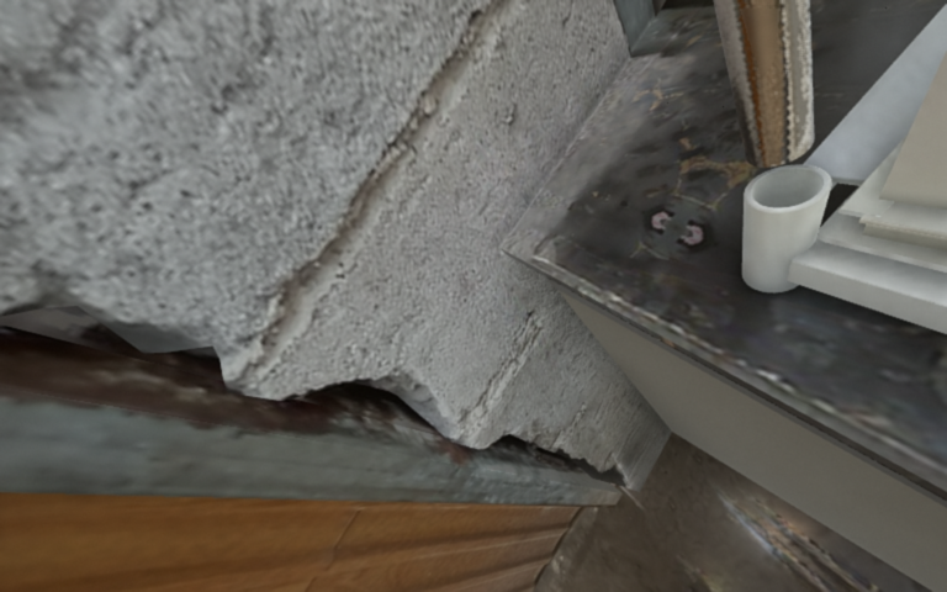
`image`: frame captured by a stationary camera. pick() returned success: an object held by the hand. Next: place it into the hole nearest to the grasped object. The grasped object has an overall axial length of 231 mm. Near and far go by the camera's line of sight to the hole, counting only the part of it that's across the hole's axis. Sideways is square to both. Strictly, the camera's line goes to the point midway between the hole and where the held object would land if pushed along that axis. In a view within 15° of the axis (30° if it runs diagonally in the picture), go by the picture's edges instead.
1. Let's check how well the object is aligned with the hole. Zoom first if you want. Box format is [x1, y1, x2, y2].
[607, 0, 947, 340]
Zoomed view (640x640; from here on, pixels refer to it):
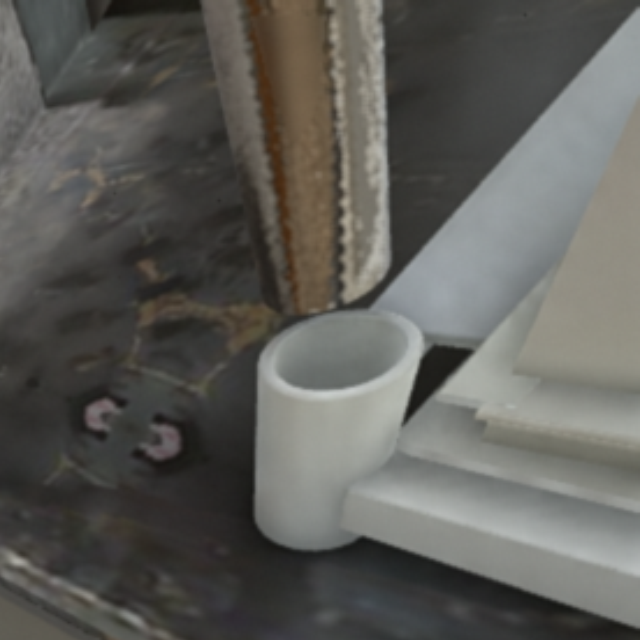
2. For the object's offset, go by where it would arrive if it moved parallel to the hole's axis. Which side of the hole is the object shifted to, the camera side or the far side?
The far side, 8.3 mm.
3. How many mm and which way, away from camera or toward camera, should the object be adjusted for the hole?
8.3 mm toward the camera.
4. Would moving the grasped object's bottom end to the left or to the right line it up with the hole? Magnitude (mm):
2.9 mm right
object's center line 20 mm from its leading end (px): [310, 177]
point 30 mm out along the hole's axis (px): [359, 197]
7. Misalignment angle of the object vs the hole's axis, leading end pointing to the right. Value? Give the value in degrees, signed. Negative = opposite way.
7
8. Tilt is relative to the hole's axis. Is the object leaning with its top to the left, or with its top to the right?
Top to the left
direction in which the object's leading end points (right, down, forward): [0.66, 0.48, 0.58]
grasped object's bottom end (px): [322, 278]
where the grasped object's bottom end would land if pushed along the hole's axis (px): [317, 319]
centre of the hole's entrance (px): [336, 352]
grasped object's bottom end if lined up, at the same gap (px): [342, 311]
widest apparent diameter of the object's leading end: 134 px
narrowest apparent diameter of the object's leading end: 62 px
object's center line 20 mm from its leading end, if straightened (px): [335, 169]
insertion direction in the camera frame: [0.57, 0.48, 0.67]
